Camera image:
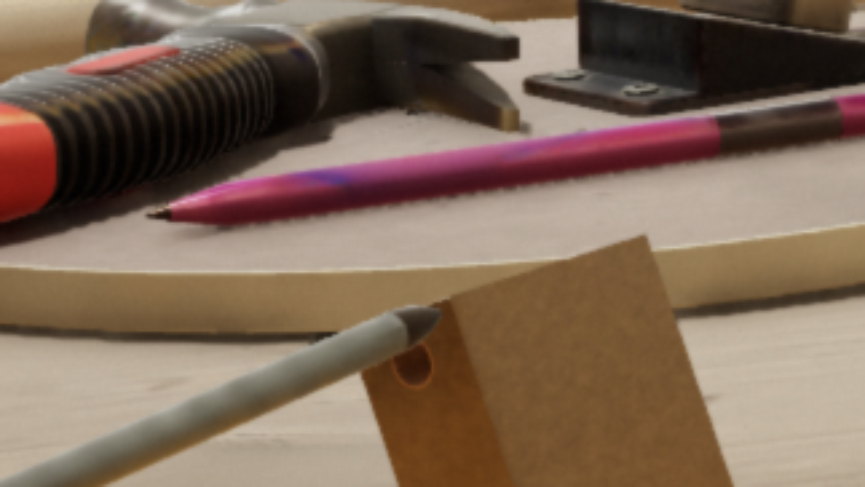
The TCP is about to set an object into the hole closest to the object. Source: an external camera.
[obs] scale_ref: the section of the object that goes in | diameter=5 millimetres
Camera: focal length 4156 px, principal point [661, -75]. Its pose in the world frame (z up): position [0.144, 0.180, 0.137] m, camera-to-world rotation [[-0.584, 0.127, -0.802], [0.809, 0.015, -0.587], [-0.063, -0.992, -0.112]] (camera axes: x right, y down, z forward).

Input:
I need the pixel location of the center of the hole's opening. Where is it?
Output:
[412, 362]
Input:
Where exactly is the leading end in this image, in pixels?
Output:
[438, 313]
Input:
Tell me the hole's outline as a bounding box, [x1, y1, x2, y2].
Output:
[393, 339, 431, 385]
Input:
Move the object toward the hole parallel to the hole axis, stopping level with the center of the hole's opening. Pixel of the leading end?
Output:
[449, 309]
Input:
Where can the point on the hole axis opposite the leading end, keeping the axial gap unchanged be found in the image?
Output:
[400, 366]
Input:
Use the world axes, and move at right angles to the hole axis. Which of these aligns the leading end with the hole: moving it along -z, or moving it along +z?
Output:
-z
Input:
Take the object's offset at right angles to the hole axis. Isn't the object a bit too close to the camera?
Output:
Yes
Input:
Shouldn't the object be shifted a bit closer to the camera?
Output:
No
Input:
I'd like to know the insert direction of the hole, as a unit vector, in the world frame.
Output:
[-1.00, 0.00, 0.00]
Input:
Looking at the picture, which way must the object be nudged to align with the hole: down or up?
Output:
Down
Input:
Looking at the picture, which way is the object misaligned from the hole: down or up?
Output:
Up
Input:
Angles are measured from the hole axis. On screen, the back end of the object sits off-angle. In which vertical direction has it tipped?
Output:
Down
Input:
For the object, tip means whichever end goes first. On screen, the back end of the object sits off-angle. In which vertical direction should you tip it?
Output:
Up
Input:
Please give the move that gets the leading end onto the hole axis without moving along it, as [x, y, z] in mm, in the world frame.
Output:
[0.0, -6.3, -6.8]
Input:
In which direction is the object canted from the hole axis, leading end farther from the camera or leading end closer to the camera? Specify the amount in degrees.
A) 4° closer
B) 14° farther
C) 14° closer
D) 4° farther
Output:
D
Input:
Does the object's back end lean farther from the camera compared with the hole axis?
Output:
no
